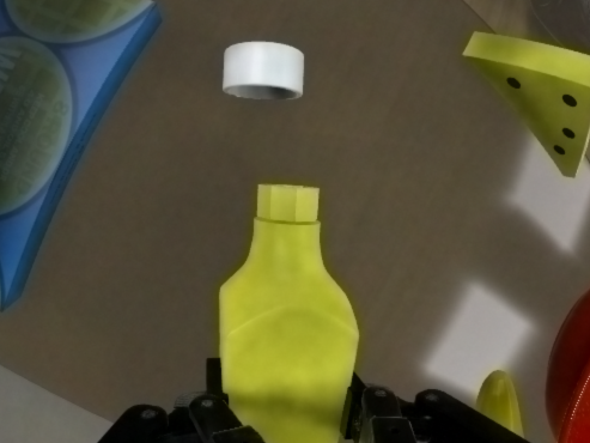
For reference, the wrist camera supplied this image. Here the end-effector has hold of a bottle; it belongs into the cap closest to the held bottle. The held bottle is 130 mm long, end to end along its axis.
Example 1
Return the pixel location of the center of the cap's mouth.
(262, 92)

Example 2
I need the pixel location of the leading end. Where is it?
(289, 185)

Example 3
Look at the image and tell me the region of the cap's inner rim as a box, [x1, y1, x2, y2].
[227, 85, 297, 98]

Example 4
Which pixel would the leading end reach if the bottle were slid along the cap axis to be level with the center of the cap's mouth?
(293, 96)

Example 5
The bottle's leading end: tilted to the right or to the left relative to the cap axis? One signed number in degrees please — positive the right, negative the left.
-1

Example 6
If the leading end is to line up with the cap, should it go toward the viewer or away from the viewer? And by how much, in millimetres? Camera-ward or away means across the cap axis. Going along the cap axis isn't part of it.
Toward, 3.7 mm

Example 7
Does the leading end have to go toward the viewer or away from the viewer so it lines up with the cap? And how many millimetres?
Toward, 3.7 mm
